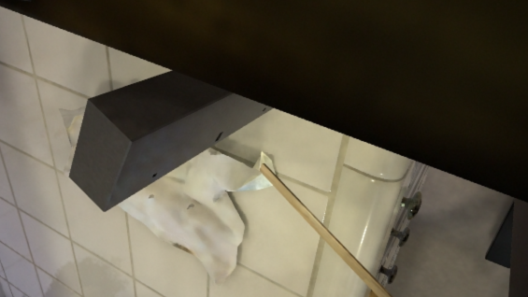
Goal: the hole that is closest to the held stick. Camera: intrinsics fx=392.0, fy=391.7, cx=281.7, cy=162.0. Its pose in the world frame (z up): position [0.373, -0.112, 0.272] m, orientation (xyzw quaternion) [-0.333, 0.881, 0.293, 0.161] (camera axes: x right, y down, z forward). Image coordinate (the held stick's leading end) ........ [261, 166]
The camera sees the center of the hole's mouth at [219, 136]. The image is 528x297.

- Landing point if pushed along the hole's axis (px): [222, 130]
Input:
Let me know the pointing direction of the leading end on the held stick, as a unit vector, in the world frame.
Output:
[0.95, 0.18, -0.26]
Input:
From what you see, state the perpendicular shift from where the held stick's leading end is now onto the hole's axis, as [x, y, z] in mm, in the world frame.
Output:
[0.0, 5.1, -0.2]
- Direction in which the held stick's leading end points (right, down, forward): [-0.65, -0.65, 0.40]
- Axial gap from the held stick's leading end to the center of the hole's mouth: 26.3 mm
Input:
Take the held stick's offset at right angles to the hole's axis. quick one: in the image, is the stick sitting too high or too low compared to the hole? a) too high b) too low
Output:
a
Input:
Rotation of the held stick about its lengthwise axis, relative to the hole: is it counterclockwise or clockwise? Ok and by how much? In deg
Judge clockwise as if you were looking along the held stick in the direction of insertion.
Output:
Unclear from this view: somewhere between 35° clockwise and 8° counterclockwise. I'd look again from closer, or from another side.
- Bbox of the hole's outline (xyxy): [214, 131, 223, 141]
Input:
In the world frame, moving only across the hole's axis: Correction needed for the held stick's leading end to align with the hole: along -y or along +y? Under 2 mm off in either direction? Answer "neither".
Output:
+y
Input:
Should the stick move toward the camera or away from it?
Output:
away
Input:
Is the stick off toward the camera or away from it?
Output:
toward
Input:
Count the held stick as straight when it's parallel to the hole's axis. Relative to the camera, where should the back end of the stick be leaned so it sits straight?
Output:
Away from the camera
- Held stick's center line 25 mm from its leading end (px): [295, 201]
